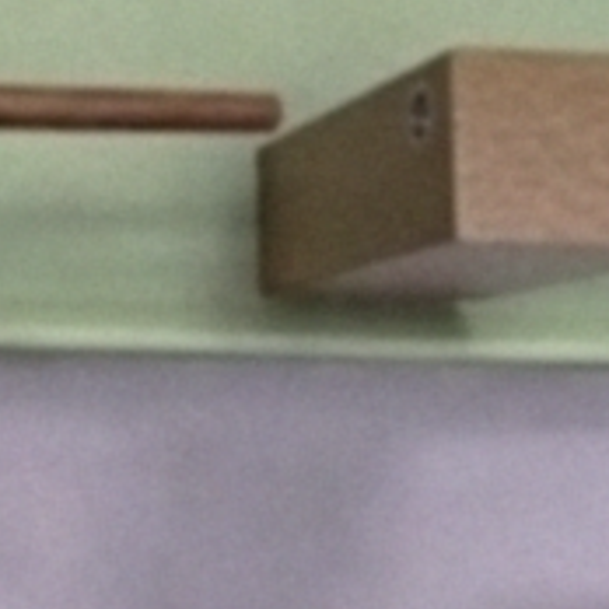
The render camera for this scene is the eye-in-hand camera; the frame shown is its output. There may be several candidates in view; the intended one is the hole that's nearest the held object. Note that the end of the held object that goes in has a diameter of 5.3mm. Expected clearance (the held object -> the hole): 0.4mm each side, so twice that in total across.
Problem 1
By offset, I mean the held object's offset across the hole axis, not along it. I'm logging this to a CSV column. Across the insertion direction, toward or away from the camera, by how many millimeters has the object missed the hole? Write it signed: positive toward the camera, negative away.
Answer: -8

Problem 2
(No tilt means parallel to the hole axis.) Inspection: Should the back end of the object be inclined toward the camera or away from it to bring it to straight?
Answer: The back end should be inclined 11° away from the camera.

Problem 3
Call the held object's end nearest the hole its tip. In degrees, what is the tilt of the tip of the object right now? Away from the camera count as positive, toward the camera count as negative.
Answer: +11°
